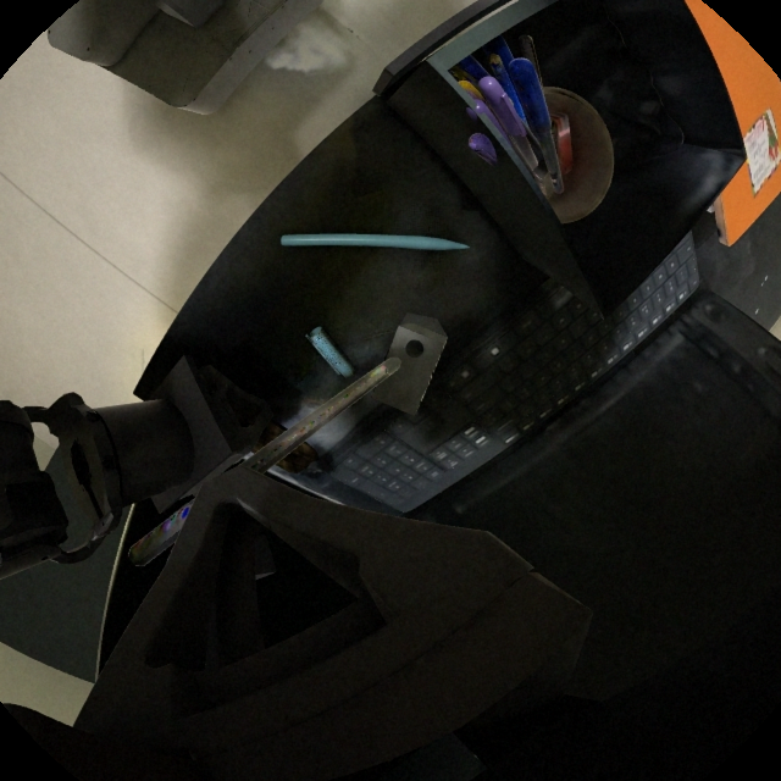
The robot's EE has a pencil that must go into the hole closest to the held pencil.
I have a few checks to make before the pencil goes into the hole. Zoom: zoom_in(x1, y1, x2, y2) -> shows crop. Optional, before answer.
zoom_in(330, 280, 460, 410)
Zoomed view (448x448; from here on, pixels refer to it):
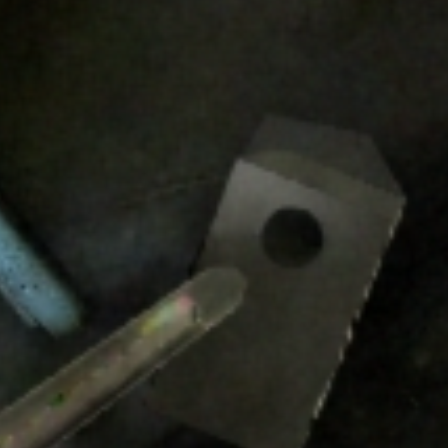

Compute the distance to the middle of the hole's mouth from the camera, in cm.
19.7 cm

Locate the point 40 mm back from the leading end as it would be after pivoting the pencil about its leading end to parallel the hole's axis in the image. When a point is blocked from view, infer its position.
(161,333)

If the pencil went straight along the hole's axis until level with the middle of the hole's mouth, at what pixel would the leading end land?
(269,253)

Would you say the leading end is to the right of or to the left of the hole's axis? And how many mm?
left, 3.7 mm

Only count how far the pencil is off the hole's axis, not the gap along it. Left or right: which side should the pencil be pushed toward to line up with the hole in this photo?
right

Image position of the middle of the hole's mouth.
(292,237)

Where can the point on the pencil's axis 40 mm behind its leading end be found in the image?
(52,411)

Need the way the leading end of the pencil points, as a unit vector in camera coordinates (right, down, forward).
[0.52, -0.43, 0.74]

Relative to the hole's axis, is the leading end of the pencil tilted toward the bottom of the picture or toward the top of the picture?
up

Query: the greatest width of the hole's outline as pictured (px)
63 px

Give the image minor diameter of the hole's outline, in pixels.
61 px

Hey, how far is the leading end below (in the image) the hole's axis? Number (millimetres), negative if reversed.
2.7

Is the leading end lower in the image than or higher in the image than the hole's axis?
lower

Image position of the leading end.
(230,281)

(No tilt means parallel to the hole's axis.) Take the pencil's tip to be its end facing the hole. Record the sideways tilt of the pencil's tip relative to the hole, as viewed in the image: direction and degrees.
Right, 20.1°

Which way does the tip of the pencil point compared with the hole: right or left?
Right
